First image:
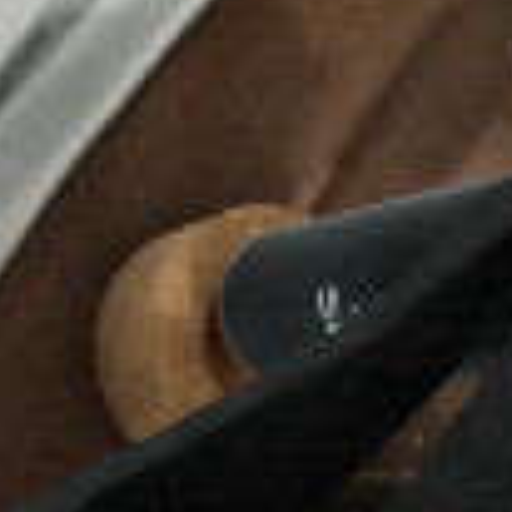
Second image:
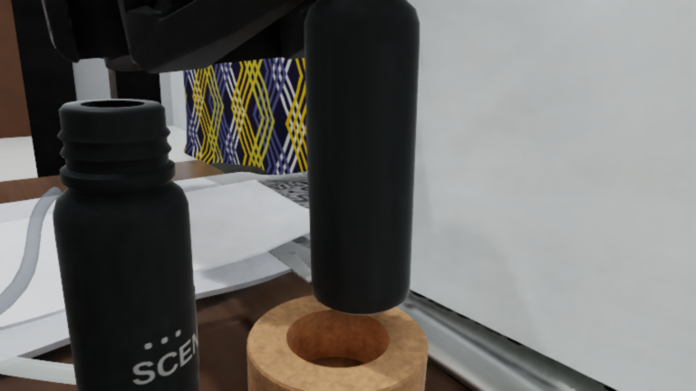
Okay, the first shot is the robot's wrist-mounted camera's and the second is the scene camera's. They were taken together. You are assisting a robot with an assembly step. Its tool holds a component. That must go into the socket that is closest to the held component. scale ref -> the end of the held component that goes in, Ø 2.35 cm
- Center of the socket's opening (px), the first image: (276, 341)
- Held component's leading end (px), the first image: (284, 308)
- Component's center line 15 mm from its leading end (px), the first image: (336, 302)
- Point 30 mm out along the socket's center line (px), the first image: (374, 325)
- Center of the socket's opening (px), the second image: (338, 335)
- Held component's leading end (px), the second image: (360, 292)
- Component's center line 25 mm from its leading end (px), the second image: (361, 194)
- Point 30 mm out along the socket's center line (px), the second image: (342, 219)
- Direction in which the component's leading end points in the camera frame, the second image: [0.00, 0.95, 0.31]
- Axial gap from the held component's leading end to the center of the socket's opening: 10.5 mm
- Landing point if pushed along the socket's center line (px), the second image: (358, 330)
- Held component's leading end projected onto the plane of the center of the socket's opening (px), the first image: (254, 314)
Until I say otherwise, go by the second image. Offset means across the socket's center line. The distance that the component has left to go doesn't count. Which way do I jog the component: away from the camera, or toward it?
toward
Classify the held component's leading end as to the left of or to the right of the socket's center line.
Right
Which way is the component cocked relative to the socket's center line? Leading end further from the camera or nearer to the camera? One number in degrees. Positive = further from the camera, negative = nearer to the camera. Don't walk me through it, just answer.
1.4
